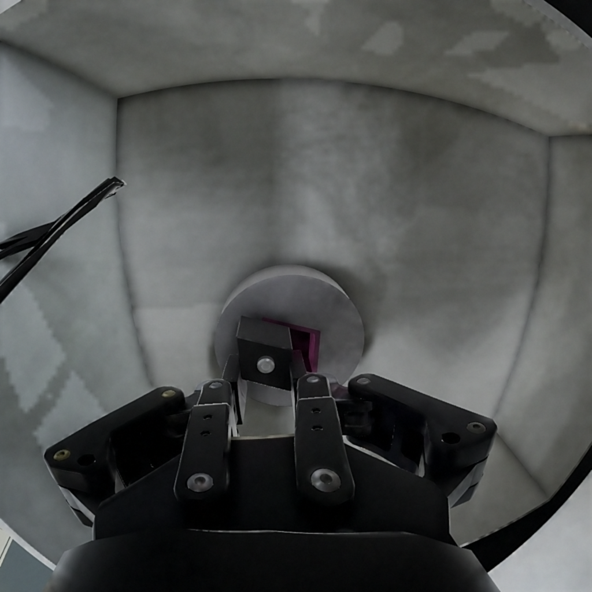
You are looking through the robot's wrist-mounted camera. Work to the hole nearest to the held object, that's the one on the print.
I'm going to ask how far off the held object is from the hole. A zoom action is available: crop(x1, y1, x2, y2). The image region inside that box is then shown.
crop(180, 200, 380, 400)
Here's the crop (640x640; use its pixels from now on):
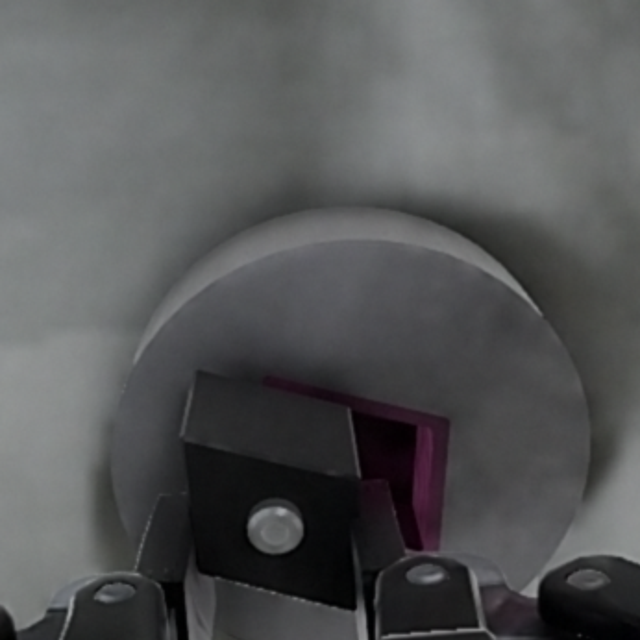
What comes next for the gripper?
Shift the held object 13.8 mm right and 8.6 mm to the far side. Then slide it straight in.
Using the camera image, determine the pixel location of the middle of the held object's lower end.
[272, 452]
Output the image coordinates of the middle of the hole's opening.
[355, 477]
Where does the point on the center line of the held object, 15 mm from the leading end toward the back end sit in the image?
[272, 497]
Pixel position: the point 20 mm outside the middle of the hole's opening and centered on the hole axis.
[365, 539]
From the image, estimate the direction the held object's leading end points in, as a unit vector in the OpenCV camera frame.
[-0.09, -0.32, 0.94]
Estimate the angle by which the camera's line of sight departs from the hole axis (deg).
30°
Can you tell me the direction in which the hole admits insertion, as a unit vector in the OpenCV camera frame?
[-0.09, -0.34, 0.94]
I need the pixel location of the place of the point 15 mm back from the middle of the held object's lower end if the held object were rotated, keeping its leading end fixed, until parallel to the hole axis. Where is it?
[273, 498]
